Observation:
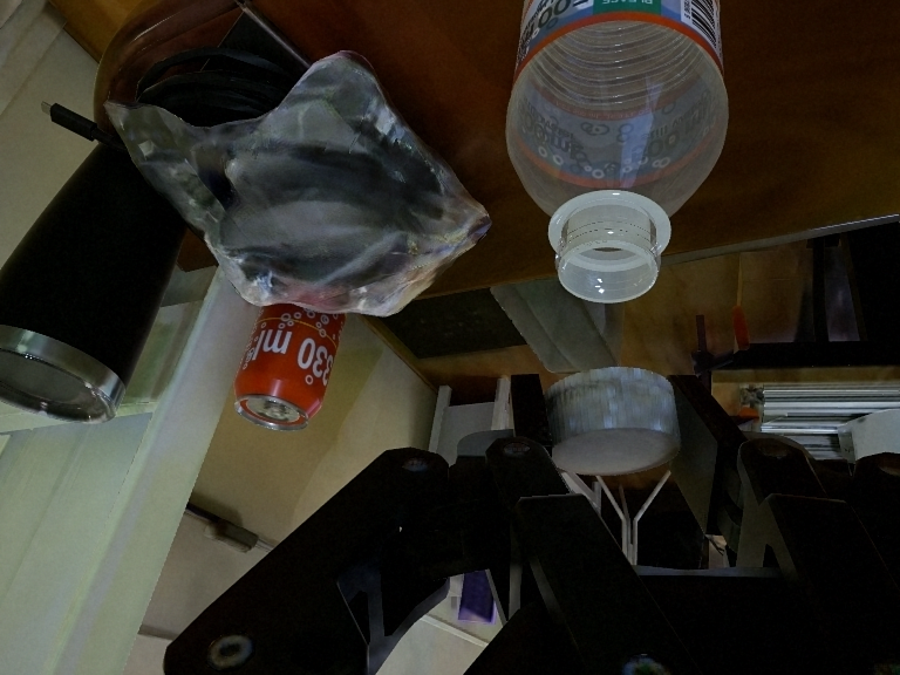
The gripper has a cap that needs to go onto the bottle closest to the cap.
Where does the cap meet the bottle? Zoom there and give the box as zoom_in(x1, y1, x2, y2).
zoom_in(460, 160, 790, 490)
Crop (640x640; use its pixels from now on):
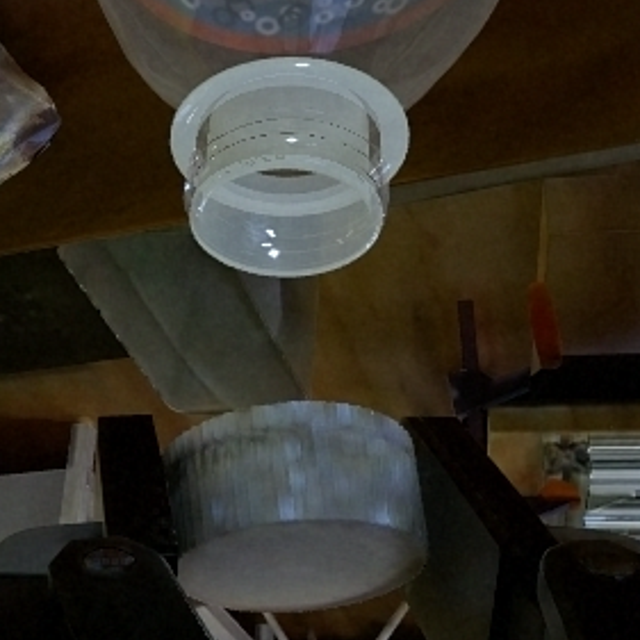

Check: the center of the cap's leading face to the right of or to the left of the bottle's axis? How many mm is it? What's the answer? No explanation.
1.0 mm right

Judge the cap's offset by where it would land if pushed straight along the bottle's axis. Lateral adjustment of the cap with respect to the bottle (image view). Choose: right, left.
Left

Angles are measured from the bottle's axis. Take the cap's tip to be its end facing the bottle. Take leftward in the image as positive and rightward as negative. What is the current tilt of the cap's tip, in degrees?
9°

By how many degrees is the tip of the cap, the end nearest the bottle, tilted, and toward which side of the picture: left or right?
9° to the left

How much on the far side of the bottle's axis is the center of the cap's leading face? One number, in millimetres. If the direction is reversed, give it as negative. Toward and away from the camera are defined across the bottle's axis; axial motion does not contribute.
3.9

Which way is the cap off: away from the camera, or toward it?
away

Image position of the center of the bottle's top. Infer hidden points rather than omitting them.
(284, 223)

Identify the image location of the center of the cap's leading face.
(283, 458)

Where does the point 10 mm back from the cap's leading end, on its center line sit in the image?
(293, 534)

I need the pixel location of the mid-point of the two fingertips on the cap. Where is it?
(270, 485)

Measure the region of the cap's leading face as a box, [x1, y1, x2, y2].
[158, 398, 412, 509]

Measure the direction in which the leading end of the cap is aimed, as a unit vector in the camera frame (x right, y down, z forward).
[0.00, -0.85, 0.52]

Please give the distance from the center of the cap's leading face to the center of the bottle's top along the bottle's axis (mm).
33.0

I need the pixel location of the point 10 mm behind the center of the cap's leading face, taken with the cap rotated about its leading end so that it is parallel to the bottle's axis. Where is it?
(280, 533)

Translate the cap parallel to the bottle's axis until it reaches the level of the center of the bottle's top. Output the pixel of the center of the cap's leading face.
(291, 241)

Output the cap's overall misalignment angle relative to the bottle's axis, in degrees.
9
